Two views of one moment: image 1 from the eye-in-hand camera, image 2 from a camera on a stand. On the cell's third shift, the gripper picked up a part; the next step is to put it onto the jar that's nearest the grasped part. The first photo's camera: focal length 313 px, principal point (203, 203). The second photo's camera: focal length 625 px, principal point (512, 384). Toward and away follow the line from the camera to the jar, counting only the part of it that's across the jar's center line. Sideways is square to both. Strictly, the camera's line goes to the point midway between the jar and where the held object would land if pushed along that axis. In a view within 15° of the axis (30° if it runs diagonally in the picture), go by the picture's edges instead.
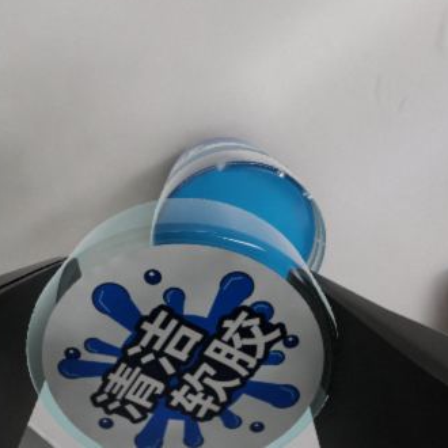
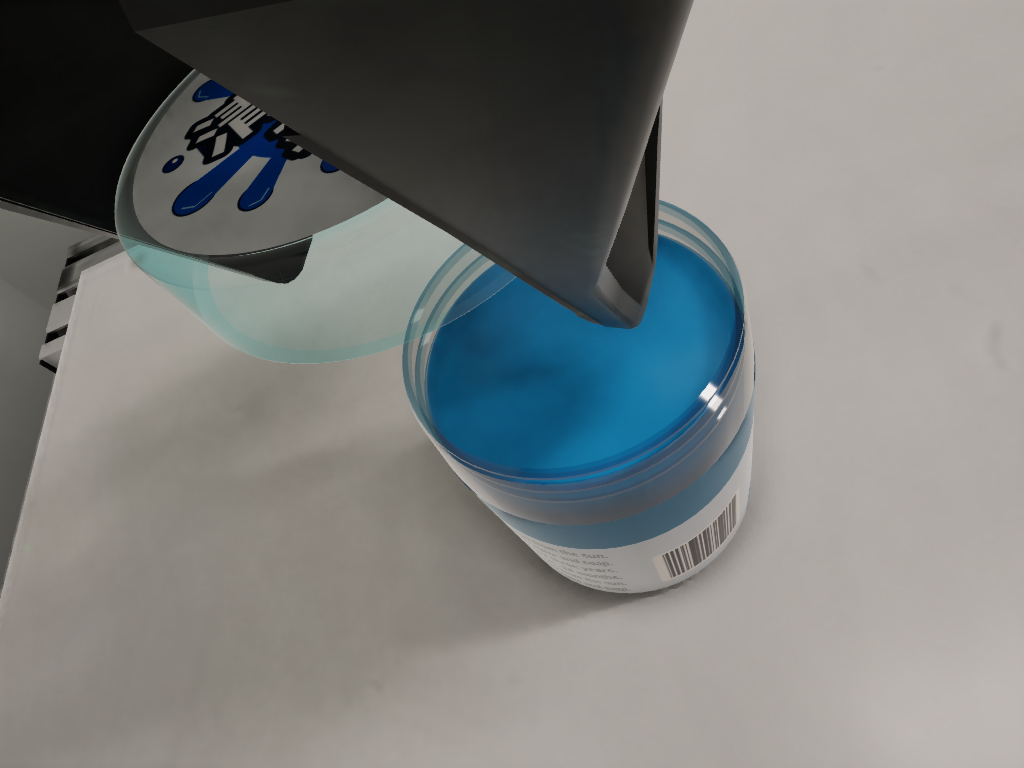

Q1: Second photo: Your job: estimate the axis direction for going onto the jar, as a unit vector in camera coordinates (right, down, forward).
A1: [0.31, 0.51, 0.80]

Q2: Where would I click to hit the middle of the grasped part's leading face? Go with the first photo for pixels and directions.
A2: (187, 320)

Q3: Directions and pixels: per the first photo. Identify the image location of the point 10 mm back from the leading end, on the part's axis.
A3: (185, 350)

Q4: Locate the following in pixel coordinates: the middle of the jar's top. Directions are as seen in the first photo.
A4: (238, 250)

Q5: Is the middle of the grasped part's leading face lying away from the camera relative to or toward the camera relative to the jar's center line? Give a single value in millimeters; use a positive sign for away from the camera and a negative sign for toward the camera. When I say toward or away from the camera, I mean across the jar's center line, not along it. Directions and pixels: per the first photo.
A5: 0.5

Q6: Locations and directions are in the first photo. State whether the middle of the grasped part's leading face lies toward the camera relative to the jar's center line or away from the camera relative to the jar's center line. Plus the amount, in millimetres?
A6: 0.5 mm away

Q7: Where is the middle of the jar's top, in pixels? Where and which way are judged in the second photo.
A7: (559, 315)

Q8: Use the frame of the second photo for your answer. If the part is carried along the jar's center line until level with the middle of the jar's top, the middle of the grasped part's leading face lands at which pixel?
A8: (470, 316)

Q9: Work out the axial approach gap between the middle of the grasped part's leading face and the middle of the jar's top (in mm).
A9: 34.1

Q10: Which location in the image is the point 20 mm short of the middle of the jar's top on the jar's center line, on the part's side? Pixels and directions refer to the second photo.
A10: (526, 237)

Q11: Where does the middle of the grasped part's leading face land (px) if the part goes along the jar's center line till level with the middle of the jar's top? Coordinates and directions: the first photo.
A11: (189, 256)

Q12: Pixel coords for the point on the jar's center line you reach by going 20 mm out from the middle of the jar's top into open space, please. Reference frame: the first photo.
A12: (247, 280)

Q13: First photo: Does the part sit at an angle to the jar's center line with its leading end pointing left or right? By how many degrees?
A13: 1 degree right

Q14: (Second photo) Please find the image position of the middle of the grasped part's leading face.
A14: (386, 177)

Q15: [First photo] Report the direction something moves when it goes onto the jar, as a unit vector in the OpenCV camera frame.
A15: [-0.02, -0.31, 0.95]
